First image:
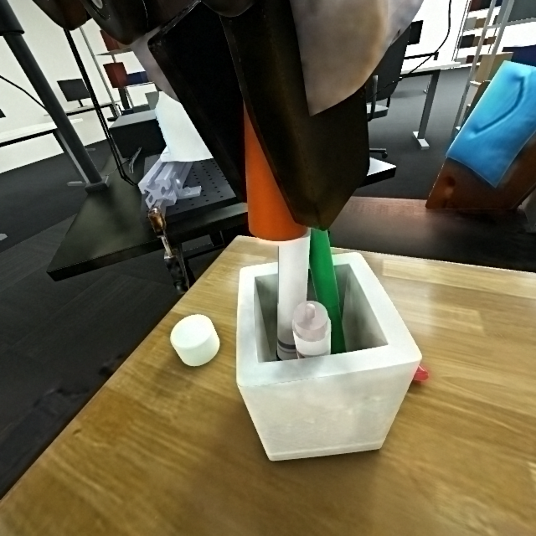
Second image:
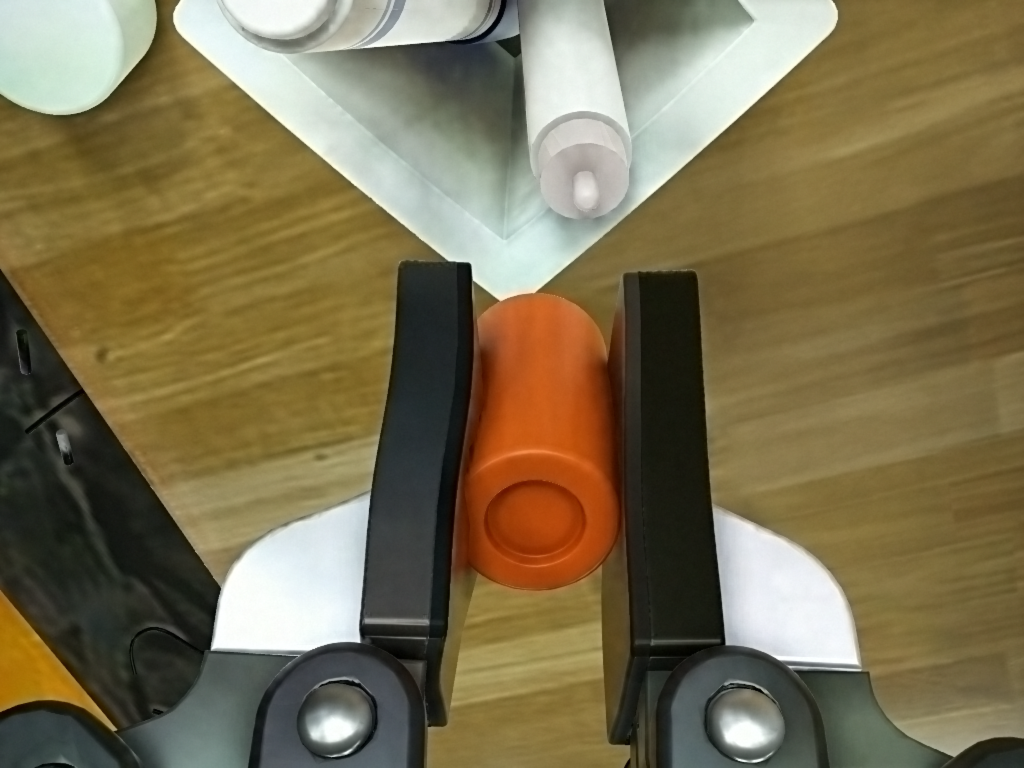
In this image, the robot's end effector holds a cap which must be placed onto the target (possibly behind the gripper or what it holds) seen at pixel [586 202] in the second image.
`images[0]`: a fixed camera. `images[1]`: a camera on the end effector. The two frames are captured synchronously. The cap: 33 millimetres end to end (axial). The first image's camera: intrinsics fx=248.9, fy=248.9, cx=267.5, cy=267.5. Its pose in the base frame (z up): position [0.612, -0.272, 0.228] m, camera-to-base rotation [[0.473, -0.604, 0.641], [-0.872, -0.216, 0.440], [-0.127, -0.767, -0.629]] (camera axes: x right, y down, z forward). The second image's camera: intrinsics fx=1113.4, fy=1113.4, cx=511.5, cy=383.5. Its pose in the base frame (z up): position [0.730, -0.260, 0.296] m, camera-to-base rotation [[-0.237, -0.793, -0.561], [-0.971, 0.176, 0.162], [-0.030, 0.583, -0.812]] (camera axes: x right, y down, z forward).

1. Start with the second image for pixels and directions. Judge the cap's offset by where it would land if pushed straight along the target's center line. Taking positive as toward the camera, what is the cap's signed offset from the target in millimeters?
-4 mm
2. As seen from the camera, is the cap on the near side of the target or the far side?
far
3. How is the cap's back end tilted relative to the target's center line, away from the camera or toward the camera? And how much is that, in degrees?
Toward, 9°
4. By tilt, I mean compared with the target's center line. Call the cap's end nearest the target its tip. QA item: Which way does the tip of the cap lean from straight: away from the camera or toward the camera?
The tip leans 9° away from the camera.
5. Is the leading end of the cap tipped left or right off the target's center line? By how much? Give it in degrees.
Left, 1°
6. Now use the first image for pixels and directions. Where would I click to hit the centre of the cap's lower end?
[278, 228]
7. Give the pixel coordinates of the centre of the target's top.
[309, 305]
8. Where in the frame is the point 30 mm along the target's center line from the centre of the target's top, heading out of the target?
[307, 228]
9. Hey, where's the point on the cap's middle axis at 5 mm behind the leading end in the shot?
[278, 210]
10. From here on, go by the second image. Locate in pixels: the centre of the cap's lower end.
[534, 358]
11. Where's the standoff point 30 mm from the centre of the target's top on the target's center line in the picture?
[593, 326]
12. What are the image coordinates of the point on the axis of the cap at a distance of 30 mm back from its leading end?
[534, 505]
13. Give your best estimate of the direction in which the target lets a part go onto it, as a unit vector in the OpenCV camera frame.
[0.03, -0.58, 0.81]
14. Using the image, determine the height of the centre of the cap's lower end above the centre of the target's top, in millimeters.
30 mm
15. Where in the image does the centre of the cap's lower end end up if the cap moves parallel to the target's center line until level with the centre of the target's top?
[537, 230]
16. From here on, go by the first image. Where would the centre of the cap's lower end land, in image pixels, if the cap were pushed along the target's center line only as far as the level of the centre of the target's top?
[287, 304]
